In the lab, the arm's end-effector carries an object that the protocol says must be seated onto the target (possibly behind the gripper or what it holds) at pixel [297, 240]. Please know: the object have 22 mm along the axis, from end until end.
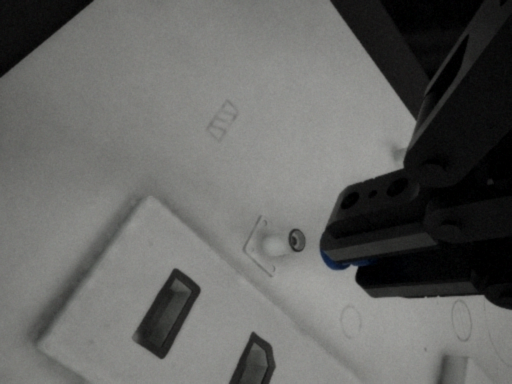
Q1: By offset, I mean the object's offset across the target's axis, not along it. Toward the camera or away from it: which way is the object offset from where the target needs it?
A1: Away

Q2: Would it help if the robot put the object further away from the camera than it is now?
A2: No

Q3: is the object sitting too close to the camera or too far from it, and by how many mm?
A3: too far from the camera, 3.4 mm

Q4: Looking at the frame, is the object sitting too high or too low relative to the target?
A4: Too low

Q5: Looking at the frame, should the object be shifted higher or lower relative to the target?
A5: Higher

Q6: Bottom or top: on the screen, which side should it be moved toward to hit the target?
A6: top
